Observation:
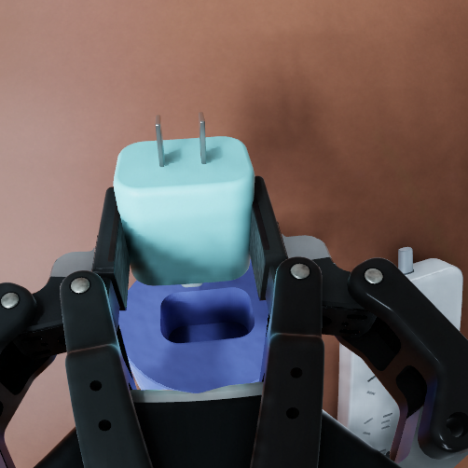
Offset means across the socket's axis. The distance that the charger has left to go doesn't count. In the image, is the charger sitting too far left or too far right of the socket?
Left
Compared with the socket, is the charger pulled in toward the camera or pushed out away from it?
Pulled in
